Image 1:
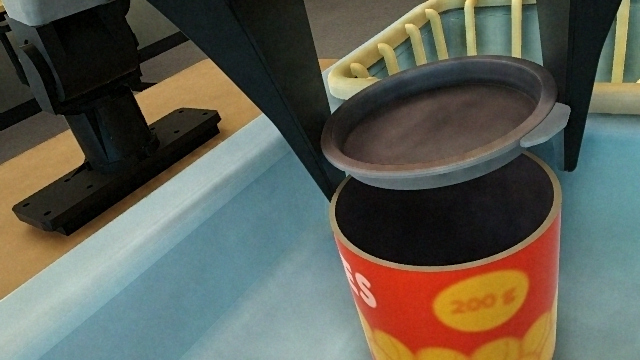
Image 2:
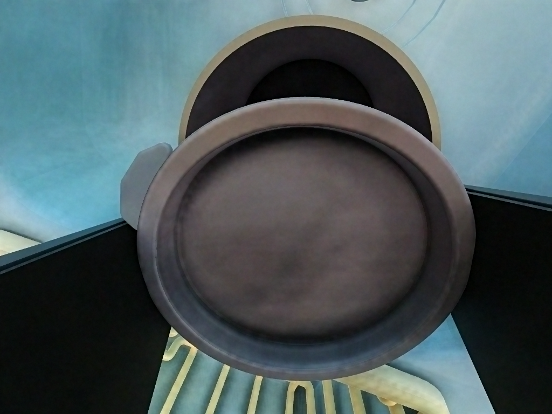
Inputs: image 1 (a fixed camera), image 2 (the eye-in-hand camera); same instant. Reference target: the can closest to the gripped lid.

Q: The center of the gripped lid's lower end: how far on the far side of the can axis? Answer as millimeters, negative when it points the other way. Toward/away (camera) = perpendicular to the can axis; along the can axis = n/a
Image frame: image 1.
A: 16.0

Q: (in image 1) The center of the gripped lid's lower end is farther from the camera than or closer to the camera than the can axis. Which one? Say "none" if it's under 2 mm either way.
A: Farther

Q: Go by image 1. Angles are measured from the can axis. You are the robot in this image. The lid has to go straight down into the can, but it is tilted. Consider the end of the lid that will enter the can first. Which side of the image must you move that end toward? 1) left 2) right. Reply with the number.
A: 1

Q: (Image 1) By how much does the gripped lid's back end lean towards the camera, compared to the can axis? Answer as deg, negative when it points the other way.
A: 2

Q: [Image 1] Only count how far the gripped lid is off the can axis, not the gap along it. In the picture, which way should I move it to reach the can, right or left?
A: left

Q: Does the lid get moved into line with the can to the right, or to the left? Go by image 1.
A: left

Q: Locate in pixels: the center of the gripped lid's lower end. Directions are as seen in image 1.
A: [435, 130]

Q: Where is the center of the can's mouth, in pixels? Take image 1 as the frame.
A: [437, 193]

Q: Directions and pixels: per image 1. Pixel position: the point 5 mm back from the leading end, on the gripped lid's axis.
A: [432, 116]

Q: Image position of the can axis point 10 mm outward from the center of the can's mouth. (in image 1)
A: [433, 163]

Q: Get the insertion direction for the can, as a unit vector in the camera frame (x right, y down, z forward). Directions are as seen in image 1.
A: [0.23, 0.83, 0.50]

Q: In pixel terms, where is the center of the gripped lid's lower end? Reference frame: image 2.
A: [298, 252]

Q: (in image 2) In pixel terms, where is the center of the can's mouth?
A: [300, 171]

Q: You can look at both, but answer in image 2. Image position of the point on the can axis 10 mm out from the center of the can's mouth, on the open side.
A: [297, 185]

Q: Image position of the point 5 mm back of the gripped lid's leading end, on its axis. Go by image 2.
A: [299, 265]

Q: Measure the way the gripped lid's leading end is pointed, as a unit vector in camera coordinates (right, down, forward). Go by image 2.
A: [0.05, -0.39, 0.92]

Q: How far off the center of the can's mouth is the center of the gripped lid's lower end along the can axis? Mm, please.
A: 11.3 mm

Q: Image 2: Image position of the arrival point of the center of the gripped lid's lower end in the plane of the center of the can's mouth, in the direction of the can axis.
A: [300, 228]

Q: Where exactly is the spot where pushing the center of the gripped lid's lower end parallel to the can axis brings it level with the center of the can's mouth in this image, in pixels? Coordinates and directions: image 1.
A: [439, 163]

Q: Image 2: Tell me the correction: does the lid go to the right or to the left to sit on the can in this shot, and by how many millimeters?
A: To the left, 1.9 millimeters

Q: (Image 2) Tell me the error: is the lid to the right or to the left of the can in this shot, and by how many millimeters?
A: To the right, 1.9 millimeters

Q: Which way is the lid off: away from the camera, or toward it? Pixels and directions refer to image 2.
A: away

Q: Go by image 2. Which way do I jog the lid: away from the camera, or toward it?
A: toward
